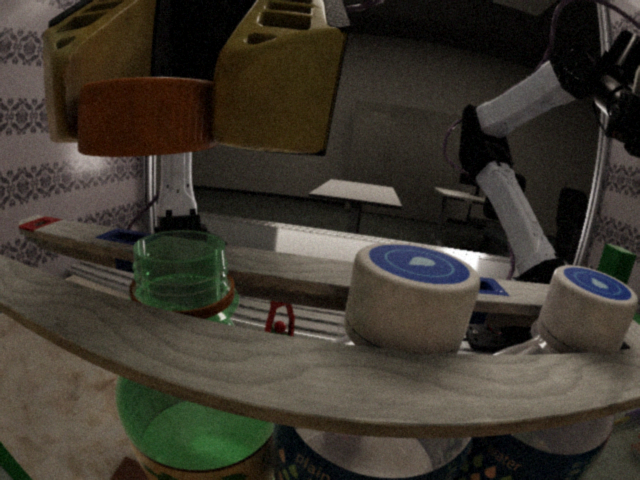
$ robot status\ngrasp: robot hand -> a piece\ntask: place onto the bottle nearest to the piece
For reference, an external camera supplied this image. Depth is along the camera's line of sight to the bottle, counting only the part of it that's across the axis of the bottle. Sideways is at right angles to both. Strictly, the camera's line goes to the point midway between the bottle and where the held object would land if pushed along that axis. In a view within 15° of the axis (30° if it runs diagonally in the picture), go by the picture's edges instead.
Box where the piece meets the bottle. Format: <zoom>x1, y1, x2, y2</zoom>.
<zoom>0, 0, 370, 370</zoom>
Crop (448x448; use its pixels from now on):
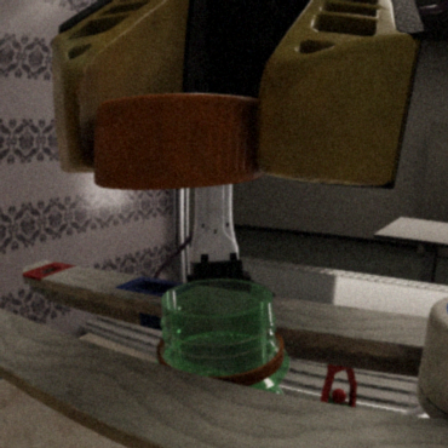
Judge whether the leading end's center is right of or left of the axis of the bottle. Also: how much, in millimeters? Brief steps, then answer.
Leading end at (179, 174), bottle at (216, 295)
Gap along the axis ≈ 25.8 mm
Pushed straight on, it lands at (184, 317)
Its miss has a component of 34.1 px left
Scale that way ≈ 4.8 px/mm
Offset = 34.1 / 4.8 = 7.1 mm
Final answer: 7.1 mm left
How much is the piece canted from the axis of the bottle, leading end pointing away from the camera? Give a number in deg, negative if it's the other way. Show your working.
Leading end at (179, 174)
10 mm back along its center line: (181, 115)
If it were straight, that would be at (183, 115)
The difference has a component of 1.0 px toward the camera
At about 0.82 px/mm, that's 1.0 / 0.82 = 1.2 mm
Its upper end leans asin(1.2 / 10) = 7° that way, so its leading end points away from the camera
Final answer: 7
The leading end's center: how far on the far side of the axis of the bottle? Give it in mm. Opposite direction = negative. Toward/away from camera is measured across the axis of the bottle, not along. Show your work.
Leading end at (179, 174), bottle at (216, 295)
Gap along the axis ≈ 25.8 mm
Pushed straight on, it lands at (184, 317)
Its miss has a component of 19.6 px toward the camera
Scale that way ≈ 1.74 px/mm
Offset = 19.6 / 1.74 = 11.3 mm
Final answer: -11.3
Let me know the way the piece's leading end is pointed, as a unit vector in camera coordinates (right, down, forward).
[-0.14, 0.90, 0.41]
